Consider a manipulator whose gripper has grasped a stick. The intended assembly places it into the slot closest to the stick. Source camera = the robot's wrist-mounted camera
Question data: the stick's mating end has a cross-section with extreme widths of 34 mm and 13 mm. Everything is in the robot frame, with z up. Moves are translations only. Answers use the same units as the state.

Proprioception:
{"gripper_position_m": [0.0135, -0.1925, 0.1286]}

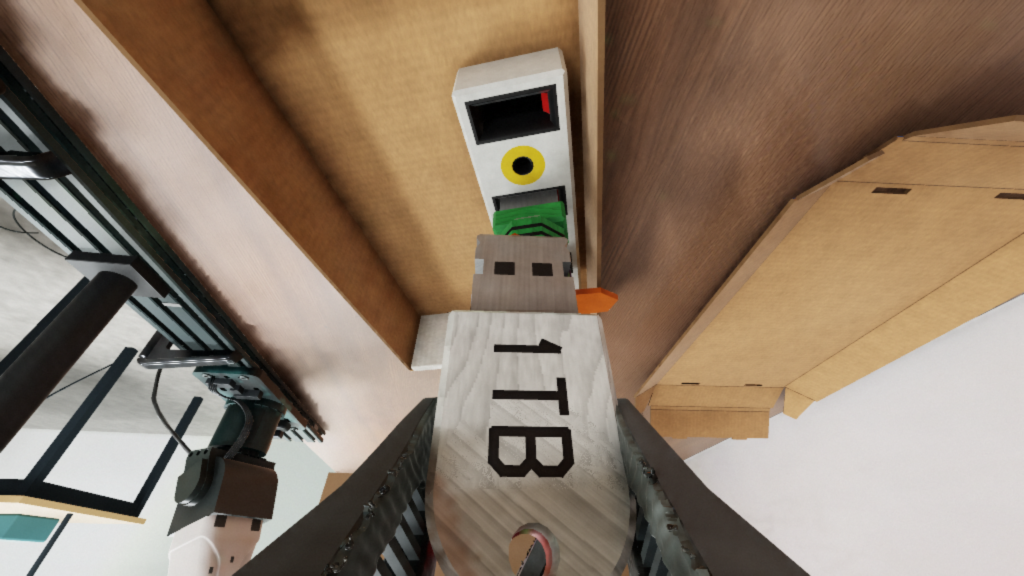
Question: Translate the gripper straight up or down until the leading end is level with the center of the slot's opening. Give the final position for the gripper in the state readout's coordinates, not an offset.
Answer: [0.0135, -0.1925, 0.0554]
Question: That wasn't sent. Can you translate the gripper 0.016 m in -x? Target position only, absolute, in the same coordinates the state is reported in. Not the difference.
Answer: [-0.0025, -0.1925, 0.1286]
